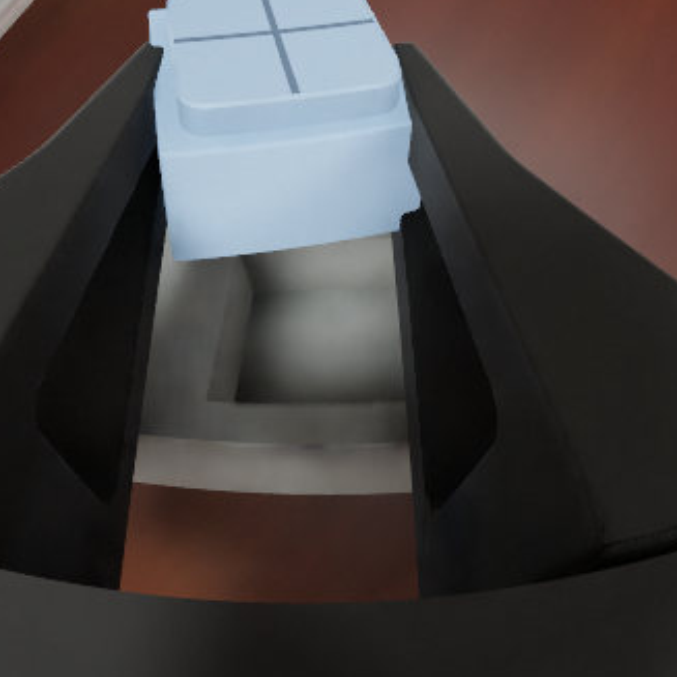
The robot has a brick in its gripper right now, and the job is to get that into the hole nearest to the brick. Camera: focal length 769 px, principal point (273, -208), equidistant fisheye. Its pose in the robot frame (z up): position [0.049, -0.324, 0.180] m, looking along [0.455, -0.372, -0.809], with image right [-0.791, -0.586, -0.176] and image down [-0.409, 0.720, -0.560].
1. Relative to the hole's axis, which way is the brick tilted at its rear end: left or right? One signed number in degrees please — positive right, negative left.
10

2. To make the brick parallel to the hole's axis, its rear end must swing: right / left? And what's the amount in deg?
Left, 10°

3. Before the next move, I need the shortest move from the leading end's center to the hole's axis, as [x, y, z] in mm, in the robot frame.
[-6.7, 2.9, 5.2]

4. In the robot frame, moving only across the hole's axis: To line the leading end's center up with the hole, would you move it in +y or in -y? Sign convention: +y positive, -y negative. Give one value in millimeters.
2.9

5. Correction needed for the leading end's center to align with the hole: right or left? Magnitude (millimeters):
Right, 1.4 mm

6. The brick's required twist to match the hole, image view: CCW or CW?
CW

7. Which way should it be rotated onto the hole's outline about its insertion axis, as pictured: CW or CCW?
CW

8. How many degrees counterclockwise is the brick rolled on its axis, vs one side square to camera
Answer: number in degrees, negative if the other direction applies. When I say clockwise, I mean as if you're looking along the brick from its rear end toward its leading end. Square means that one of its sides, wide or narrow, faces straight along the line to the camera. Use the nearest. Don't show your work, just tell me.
10

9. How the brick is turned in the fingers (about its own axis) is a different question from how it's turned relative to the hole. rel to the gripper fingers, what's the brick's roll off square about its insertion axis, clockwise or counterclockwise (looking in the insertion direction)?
counterclockwise

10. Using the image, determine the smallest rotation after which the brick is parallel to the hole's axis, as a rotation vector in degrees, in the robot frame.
[-6, 5, 6]

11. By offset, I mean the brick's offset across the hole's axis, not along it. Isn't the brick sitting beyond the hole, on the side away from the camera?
Yes

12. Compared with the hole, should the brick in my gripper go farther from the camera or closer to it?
It should go closer to the camera.

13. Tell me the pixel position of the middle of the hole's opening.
(325, 317)

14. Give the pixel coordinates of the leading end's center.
(276, 167)

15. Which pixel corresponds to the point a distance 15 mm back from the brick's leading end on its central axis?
(275, 87)

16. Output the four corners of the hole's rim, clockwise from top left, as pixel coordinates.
(237, 245), (427, 235), (433, 398), (205, 401)

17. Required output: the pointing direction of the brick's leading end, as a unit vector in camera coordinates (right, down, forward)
[0.01, 0.96, 0.28]

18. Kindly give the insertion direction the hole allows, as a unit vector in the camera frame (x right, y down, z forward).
[0.18, 0.94, 0.28]

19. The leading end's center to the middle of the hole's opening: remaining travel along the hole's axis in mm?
27.6 mm

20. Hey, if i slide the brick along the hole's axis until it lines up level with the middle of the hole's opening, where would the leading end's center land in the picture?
(305, 279)

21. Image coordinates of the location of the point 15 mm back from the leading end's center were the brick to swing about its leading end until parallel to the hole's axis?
(256, 88)
